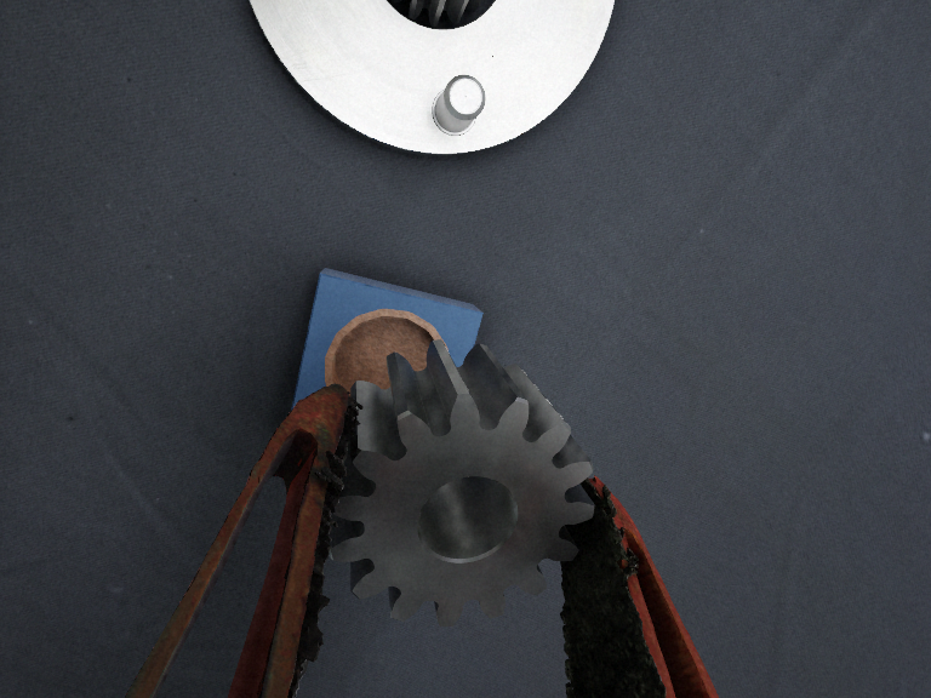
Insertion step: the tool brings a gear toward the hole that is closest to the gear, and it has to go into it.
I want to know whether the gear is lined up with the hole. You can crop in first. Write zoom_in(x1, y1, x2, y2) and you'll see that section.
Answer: zoom_in(200, 190, 700, 690)
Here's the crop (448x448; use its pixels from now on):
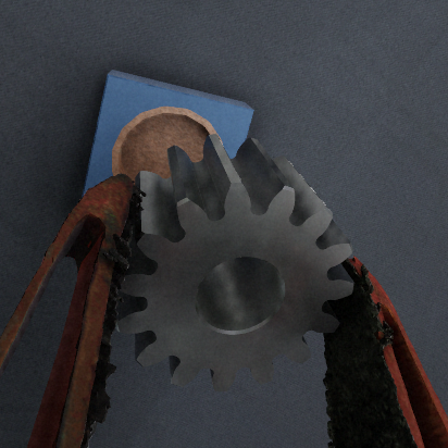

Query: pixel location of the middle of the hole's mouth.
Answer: [169, 162]

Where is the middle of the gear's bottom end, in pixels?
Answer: [216, 224]

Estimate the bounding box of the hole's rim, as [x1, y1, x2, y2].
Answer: [118, 113, 218, 208]

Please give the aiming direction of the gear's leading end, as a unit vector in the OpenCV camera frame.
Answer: [-0.20, -0.33, 0.92]

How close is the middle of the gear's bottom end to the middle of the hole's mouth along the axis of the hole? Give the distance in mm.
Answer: 100.8 mm

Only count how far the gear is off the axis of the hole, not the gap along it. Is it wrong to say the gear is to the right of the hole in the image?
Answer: No

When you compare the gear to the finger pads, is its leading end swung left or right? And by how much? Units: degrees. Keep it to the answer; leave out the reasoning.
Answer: 0°

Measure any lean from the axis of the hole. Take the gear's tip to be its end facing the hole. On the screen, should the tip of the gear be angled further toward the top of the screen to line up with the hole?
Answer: No

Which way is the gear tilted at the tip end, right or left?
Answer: Left

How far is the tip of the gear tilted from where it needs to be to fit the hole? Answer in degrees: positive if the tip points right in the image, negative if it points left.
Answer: -2°

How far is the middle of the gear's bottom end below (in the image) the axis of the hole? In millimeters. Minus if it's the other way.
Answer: -13.9

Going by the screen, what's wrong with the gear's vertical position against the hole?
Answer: It's high
